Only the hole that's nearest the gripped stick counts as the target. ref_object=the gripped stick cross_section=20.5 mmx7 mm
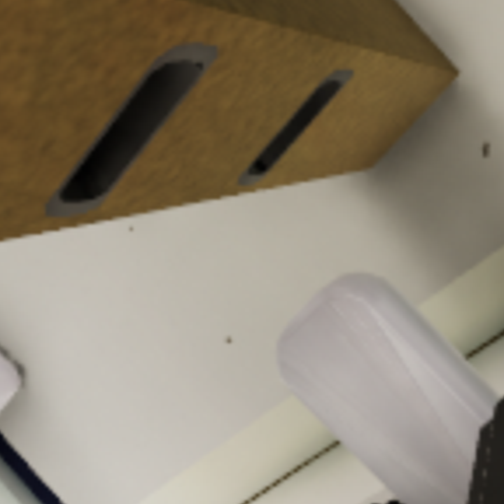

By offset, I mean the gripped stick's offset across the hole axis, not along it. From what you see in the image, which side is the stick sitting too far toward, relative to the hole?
The right
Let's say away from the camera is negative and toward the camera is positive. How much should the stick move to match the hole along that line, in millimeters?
+12 mm
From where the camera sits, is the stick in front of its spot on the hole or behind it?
behind
